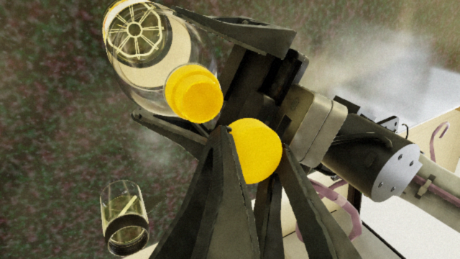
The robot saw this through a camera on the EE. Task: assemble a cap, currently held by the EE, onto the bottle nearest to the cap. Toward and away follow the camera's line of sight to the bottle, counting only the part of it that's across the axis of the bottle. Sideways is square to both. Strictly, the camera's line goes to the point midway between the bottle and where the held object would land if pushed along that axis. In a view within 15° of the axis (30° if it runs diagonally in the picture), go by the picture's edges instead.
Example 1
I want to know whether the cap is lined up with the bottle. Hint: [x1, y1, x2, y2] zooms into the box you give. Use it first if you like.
[150, 30, 320, 200]
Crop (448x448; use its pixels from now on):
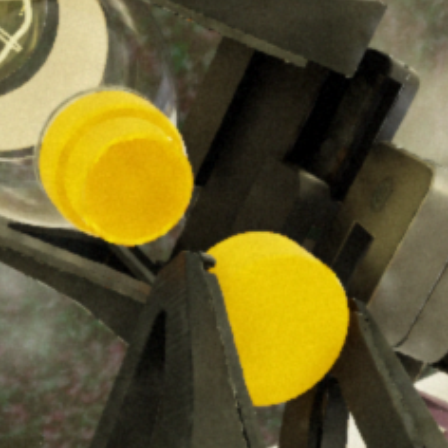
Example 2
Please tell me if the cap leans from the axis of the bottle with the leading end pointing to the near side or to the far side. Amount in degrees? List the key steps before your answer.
Leading end at (248,306)
10 mm back along its center line: (271,328)
If it were straight, that would be at (274,332)
The difference has a component of 5.2 px to the near side
At about 4.24 px/mm, that's 5.2 / 4.24 = 1.2 mm
Its back end leans asin(1.2 / 10) = 7° that way, so its leading end points to the far side
Answer: far side, 7 degrees
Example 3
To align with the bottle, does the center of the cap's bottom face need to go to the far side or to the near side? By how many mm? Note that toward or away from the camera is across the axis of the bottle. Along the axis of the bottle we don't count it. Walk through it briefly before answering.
Leading end at (248,306), bottle at (138,191)
Gap along the axis ≈ 31.5 mm
Pushed straight on, it lands at (184,238)
Its miss has a component of 66.0 px to the far side
Scale that way ≈ 4.06 px/mm
Offset = 66.0 / 4.06 = 16.3 mm
Answer: near side, 16.3 mm
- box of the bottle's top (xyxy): [79, 132, 194, 246]
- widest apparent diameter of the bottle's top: 121 px
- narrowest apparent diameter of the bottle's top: 106 px
